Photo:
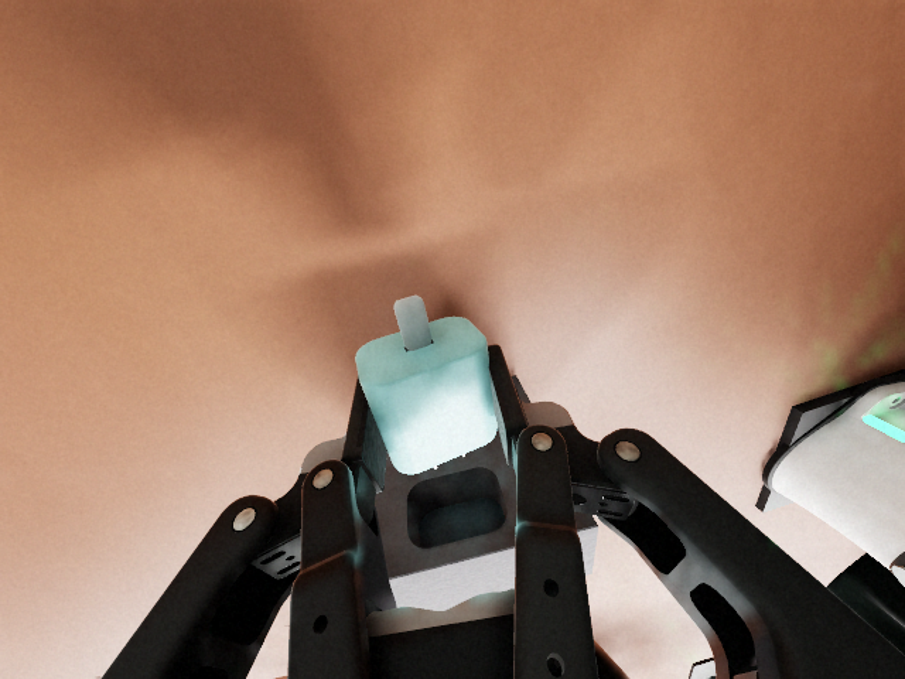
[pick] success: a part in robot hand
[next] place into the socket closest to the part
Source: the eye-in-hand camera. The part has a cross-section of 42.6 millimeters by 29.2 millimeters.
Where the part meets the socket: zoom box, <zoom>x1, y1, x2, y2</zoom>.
<zoom>280, 190, 720, 630</zoom>
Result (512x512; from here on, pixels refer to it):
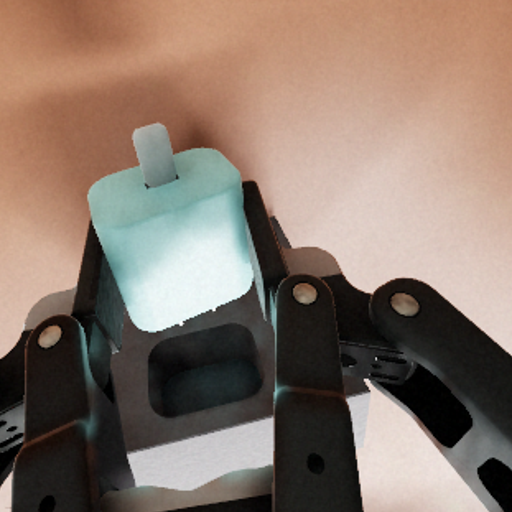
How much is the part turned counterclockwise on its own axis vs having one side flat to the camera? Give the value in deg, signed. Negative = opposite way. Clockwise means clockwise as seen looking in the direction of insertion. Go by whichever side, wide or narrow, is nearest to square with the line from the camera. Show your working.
Across its leading end, its midline runs from (177, 319) to (213, 304)
Square to the camera, that would run from (176, 317) to (214, 306)
So it's rolled about 8° counterclockwise
Final answer: 8
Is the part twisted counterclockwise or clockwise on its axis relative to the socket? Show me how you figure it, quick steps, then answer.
Across its leading end, its midline runs from (177, 319) to (213, 304)
Matched to the socket, that would run from (176, 316) to (214, 307)
So it's rolled about 12° counterclockwise
Final answer: Counterclockwise
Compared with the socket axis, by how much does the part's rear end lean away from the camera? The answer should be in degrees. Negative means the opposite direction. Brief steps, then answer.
Leading end at (195, 312)
50 mm back along its center line: (167, 202)
If it were straight, that would be at (166, 203)
The difference has a component of 0.6 px away from the camera
At about 1.89 px/mm, that's 0.6 / 1.89 = 0.3 mm
Its rear end leans asin(0.3 / 50) = 0° that way
Final answer: 0
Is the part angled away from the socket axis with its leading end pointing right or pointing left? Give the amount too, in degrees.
Left, 1°
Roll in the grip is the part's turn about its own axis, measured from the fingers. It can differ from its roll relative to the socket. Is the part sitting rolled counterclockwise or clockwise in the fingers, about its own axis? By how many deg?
Counterclockwise, 16°
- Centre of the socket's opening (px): (203, 365)
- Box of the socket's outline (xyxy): [147, 323, 263, 416]
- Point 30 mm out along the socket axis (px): (190, 319)
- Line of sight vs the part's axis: 39°
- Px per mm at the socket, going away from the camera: 2.3
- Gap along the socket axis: 32.3 mm
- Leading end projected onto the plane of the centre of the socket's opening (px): (209, 362)
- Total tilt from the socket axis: 1°
